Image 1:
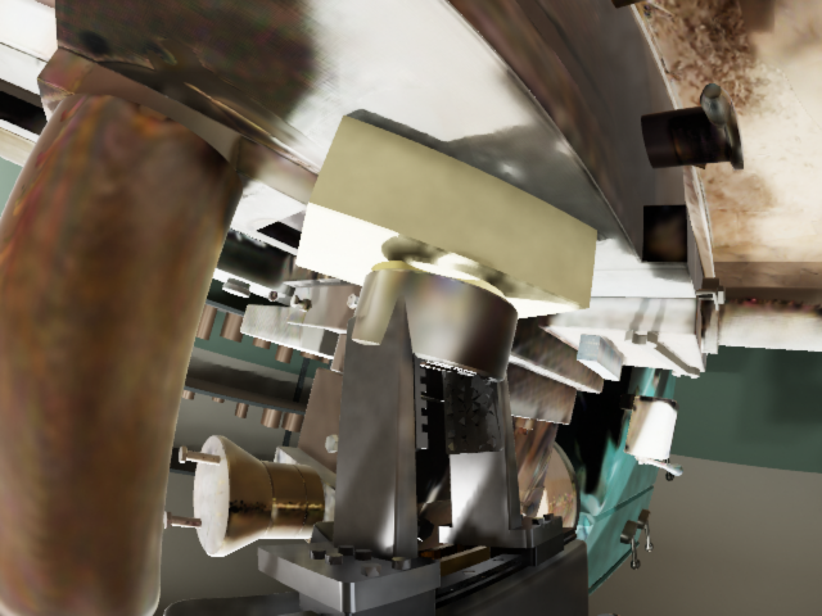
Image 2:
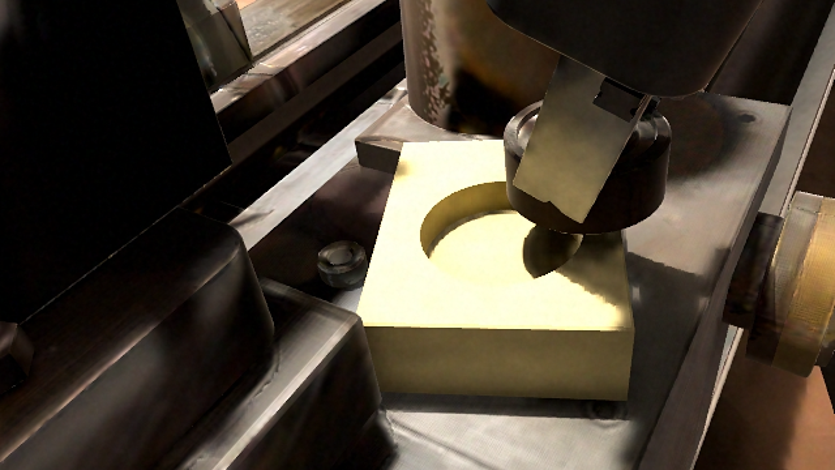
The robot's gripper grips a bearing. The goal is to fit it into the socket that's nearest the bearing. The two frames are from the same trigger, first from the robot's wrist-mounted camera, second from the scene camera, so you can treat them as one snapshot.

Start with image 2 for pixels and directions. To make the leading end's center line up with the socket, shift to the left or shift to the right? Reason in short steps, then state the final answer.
Leading end at (583, 188), socket at (500, 228)
Gap along the axis ≈ 10.1 mm
Pushed straight in, it lands at (583, 212)
Its miss has a component of 83.1 px to the right
Scale that way ≈ 3.04 px/mm
Offset = 83.1 / 3.04 = 27.3 mm
=> Left
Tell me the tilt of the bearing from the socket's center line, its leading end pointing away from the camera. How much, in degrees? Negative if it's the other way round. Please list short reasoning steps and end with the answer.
Leading end at (583, 188)
10 mm back along its center line: (584, 162)
If it were straight, that would be at (585, 162)
The difference has a component of 0.2 px further from the camera
At about 1.78 px/mm, that's 0.2 / 1.78 = 0.1 mm
Its tail end leans asin(0.1 / 10) = 1° that way, so its leading end points nearer to the camera
=> -1
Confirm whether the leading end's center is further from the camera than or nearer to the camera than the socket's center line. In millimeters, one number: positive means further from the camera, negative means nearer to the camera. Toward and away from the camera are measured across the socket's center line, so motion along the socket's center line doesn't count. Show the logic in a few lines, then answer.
Image 2: leading end at (583, 188), socket at (500, 228)
Image 1: leading end at (441, 296), socket at (437, 287)
Let g be the gap along the axis, d the offset away from image 2's camera, and s the offset to the right in image 2
s ≈ 27.3 mm
In image 2 it looks 11.4 mm out along the axis: 0.78 g + 0.63 d - 0.05 s = 11.4
In image 1 it looks 2.0 mm across the axis (right is positive): -0.94 d + 0.34 s = 2.0
Solving: g = 10.1 mm, d = 7.7 mm
=> +7.7
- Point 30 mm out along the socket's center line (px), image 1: (419, 361)
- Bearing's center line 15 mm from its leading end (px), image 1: (430, 342)
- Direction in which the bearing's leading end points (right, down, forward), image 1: [0.25, -0.95, 0.18]
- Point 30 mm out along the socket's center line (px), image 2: (495, 152)
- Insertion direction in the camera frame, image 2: [0.12, 0.77, 0.63]
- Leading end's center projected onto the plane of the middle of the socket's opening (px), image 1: (448, 267)
